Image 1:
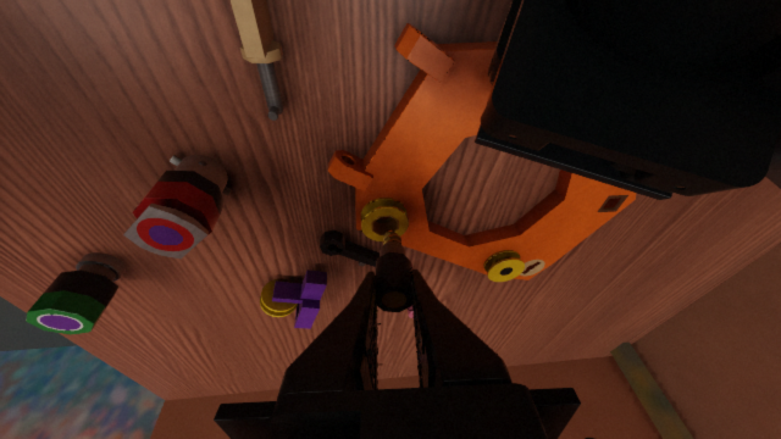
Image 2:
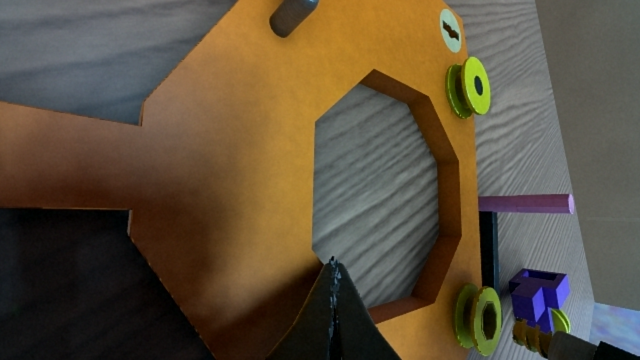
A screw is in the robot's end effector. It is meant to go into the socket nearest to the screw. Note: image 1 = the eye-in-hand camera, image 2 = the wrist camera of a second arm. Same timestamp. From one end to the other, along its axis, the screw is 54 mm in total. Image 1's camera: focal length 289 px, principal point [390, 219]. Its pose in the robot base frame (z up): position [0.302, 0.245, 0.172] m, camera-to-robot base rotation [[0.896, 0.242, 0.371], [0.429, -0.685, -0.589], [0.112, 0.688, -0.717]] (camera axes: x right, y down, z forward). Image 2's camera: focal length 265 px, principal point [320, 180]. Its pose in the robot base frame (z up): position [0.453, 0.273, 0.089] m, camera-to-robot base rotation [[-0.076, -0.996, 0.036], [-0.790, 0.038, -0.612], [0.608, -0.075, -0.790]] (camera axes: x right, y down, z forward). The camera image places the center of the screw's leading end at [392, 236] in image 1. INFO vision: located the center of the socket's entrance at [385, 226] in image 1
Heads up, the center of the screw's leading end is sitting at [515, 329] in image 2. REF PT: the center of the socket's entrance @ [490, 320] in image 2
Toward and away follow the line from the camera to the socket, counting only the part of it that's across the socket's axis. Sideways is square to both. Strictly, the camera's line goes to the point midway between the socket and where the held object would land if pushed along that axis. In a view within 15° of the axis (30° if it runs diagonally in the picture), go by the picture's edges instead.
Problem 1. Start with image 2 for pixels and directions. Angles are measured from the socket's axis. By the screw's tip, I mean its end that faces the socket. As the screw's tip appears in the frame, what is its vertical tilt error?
Tip tilted up

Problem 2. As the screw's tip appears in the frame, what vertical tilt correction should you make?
Tip tilted down

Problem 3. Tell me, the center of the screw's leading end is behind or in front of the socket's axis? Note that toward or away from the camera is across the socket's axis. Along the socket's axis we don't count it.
in front

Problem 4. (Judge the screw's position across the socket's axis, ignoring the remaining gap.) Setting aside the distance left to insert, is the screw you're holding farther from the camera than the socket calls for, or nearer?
Nearer
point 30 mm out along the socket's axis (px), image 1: [390, 259]
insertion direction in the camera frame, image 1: [-0.11, -0.69, 0.72]
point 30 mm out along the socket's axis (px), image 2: [565, 344]
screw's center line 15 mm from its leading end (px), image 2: [555, 347]
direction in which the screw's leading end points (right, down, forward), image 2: [-0.54, -0.08, 0.84]
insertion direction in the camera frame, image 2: [-0.61, 0.07, 0.79]
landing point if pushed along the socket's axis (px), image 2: [486, 320]
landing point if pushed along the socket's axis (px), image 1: [390, 223]

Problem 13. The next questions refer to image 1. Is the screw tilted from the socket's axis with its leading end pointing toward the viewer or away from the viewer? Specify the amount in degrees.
away, 9 degrees

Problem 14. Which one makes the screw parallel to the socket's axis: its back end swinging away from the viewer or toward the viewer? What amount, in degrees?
away, 9 degrees
